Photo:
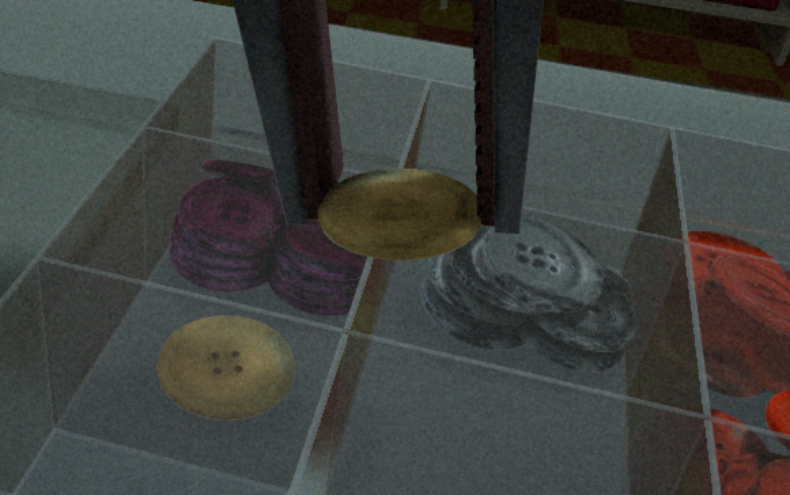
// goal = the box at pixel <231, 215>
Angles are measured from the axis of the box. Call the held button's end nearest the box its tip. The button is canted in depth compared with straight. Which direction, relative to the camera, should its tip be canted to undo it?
Away from the camera
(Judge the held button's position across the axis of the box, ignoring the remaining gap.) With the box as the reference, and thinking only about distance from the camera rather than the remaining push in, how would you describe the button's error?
Closer to the camera than the target
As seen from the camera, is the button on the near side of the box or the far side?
near
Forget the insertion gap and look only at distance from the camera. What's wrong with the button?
Too close to the camera.
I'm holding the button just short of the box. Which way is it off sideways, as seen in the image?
Right.
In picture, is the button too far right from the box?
Yes
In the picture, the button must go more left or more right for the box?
More left
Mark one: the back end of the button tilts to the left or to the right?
left
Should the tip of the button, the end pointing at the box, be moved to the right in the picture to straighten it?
No
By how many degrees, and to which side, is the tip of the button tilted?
8° to the right
